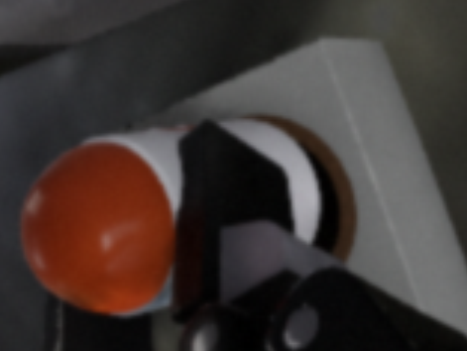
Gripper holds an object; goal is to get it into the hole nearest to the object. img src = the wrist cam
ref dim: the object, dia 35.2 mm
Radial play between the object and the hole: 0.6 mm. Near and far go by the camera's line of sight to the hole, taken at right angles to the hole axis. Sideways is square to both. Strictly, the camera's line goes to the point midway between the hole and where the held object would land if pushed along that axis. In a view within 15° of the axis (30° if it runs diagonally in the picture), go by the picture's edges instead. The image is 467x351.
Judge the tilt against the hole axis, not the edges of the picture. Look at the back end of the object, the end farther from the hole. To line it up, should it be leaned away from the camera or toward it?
Toward it
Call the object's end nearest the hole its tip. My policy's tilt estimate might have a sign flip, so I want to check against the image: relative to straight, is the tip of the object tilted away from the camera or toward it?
The tip is tilted toward the camera.
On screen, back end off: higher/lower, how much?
Higher, 5°
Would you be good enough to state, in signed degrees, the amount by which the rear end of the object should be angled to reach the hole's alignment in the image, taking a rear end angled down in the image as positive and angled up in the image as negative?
+5°
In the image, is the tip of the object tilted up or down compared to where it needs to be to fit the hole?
down
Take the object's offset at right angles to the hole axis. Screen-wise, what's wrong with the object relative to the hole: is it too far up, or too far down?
It's too far up on the screen.
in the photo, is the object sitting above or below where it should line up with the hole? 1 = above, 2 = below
1
